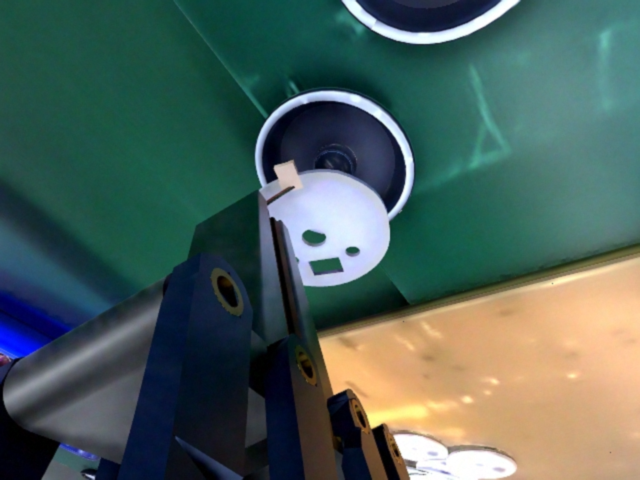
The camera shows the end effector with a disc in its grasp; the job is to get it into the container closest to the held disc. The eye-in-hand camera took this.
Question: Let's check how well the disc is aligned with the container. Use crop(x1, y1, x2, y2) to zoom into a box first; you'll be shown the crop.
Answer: crop(200, 40, 490, 330)
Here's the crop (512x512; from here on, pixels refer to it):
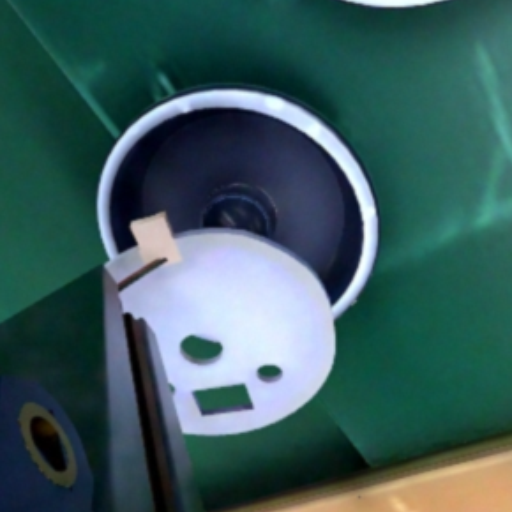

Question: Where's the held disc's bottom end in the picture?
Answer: (197,337)

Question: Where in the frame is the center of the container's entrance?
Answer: (232,236)

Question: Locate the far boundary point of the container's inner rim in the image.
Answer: (197,326)

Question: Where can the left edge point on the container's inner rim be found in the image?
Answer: (112,189)

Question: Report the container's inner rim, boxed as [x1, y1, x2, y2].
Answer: [111, 107, 361, 335]

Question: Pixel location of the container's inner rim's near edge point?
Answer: (277,117)

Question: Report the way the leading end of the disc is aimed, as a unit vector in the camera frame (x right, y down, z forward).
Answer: [0.08, -0.70, 0.71]

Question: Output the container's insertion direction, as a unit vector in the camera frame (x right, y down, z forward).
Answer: [0.22, -0.64, 0.74]

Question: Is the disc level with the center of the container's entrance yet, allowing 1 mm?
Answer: no

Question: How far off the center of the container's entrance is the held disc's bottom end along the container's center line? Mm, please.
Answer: 30.9 mm

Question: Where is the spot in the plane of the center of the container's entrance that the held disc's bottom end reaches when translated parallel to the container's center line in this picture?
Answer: (227,257)

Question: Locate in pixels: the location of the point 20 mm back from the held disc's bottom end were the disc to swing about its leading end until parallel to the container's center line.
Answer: (170,406)

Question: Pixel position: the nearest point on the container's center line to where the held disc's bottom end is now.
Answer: (201,314)

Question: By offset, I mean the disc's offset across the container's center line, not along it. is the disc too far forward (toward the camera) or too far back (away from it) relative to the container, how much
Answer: too far back, 6.1 mm

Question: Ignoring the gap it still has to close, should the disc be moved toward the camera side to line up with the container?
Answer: Yes

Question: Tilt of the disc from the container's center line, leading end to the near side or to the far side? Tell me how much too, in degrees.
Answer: near side, 1°

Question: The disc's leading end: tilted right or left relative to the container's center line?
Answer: left

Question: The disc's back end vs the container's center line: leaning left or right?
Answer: right
